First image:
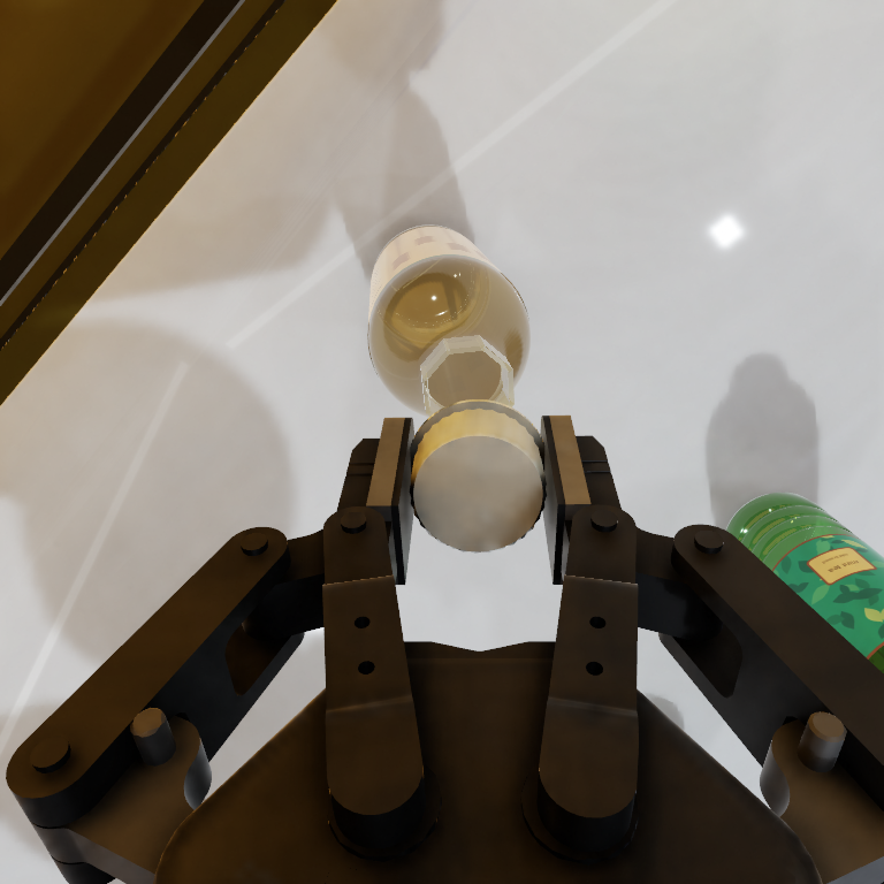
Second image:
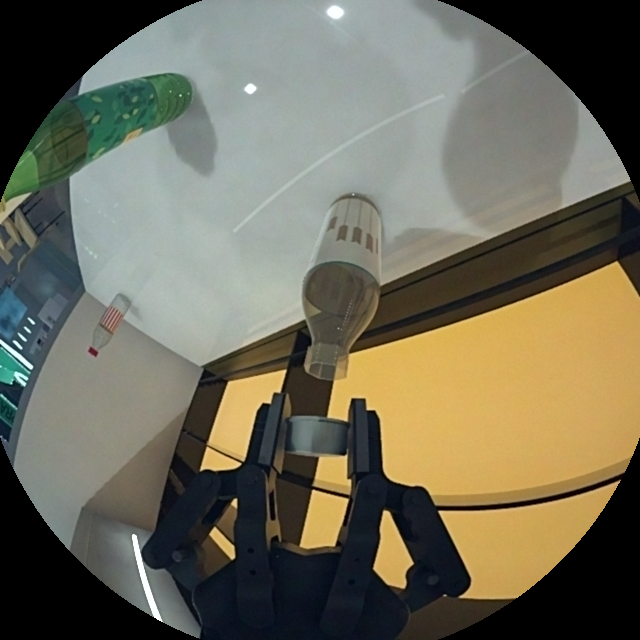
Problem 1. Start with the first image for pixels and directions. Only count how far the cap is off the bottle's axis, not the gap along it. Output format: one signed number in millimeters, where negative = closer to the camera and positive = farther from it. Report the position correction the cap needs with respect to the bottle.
-7.4
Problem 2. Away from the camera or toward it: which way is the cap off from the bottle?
away
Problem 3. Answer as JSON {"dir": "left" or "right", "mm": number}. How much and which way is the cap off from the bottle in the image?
{"dir": "left", "mm": 4.0}
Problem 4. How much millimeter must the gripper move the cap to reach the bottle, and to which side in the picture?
4.0 mm to the right
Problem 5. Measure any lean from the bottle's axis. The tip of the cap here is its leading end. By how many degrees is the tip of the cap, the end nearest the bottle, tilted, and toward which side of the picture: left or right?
7° to the right
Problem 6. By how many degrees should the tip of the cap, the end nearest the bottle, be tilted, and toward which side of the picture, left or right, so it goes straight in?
7° to the left
